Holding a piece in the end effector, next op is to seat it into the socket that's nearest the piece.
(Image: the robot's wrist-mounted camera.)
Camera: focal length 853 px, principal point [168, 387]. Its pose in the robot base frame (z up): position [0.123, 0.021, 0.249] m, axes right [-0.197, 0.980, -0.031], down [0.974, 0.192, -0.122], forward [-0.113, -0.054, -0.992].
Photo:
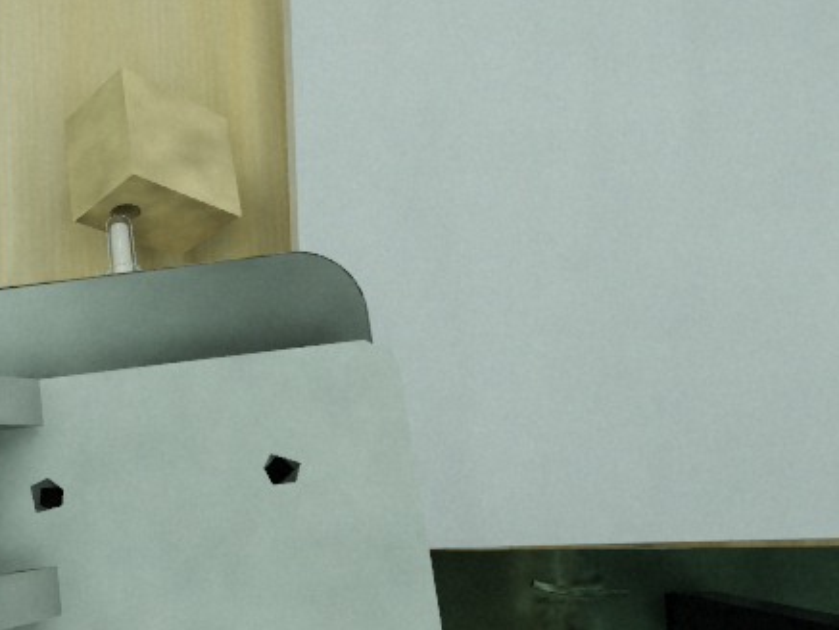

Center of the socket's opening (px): [125, 212]
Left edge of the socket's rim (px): [110, 214]
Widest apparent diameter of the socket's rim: 31 px
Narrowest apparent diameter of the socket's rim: 17 px
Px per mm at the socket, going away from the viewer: 2.0
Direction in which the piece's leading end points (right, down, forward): [-0.11, -0.90, 0.41]
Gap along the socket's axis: 0.3 mm
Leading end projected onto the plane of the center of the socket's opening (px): [118, 220]
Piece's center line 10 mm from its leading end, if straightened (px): [121, 254]

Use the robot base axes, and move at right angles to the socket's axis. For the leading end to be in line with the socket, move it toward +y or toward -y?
+y

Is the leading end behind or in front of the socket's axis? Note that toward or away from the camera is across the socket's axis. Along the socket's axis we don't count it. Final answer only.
Behind

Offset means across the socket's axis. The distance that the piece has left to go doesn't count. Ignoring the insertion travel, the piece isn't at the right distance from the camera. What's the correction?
Bring it closer to the camera.

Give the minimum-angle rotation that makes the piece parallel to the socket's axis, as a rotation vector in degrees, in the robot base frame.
[-1, 4, 0]

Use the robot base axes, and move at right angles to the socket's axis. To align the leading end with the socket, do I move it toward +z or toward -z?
+z

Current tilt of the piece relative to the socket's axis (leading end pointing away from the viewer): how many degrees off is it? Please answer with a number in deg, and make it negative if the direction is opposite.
4.2

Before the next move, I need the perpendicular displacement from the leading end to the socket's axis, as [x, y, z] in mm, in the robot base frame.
[-1.4, 2.0, 3.3]

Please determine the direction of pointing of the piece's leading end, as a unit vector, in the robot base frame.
[-0.91, -0.30, -0.29]

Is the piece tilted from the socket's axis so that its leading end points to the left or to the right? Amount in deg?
Left, 0.1 degrees
